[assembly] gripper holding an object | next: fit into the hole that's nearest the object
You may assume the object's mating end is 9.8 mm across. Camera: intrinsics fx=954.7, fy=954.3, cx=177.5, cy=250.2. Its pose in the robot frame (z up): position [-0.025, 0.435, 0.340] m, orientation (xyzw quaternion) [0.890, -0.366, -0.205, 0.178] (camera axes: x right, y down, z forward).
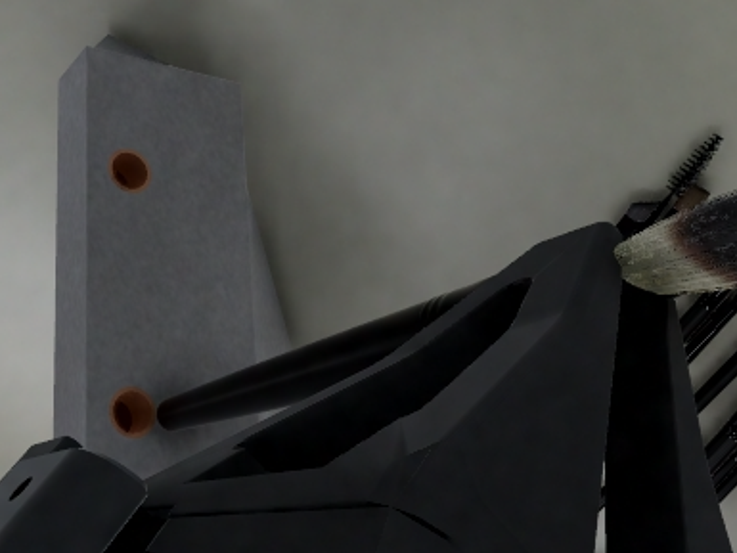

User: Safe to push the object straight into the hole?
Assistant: Not yet. Move the object 4.3 mm toward the top of the picture and 9.8 mm toward the viewer. Then guide it straight in.

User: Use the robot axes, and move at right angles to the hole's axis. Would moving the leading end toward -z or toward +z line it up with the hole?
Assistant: +z

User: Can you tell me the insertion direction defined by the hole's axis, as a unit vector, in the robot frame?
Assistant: [-0.89, 0.00, -0.46]

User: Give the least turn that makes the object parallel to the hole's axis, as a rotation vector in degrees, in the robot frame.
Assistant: [0, 2, 0]
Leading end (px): (169, 415)
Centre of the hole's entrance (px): (132, 412)
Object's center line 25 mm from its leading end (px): (213, 402)
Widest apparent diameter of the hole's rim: 43 px
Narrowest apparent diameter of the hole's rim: 38 px
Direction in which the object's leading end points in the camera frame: [-0.45, 0.28, 0.84]
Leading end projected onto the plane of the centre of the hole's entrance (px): (167, 416)
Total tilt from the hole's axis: 1.6 deg
